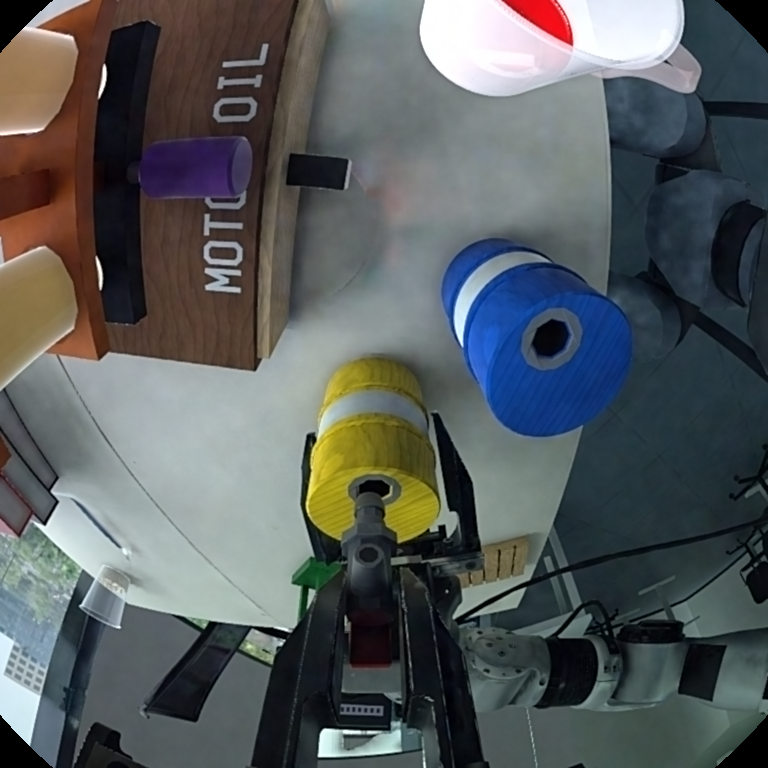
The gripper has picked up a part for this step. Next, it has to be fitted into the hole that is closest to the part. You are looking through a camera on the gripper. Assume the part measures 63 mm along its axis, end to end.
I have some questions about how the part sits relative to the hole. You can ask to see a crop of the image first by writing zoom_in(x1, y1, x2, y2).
zoom_in(280, 460, 440, 620)
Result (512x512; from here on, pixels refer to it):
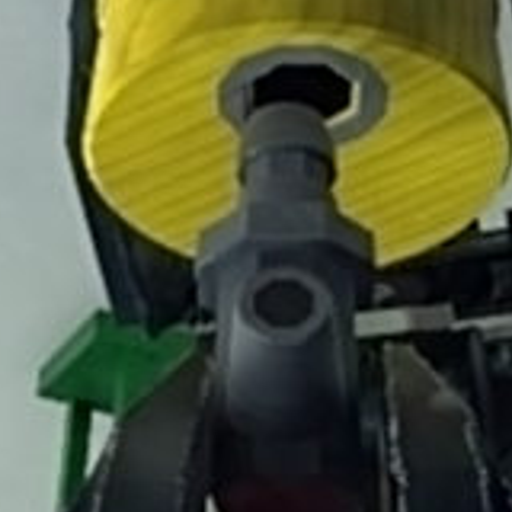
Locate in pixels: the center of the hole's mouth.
x=302, y=100
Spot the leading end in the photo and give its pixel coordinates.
x=286, y=127
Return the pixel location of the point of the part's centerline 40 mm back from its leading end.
x=286, y=417
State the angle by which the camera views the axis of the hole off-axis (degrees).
51.2°
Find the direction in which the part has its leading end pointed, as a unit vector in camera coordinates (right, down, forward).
[-0.03, -0.48, 0.88]
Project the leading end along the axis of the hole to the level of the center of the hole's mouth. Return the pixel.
x=286, y=84
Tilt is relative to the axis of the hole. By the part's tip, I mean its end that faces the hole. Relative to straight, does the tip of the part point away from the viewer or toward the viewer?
away
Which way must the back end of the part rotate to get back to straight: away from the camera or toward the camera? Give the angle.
Away from the camera, 4.8°
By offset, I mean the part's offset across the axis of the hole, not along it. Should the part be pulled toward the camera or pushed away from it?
pushed
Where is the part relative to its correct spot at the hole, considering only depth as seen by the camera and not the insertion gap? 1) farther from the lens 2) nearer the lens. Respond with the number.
2
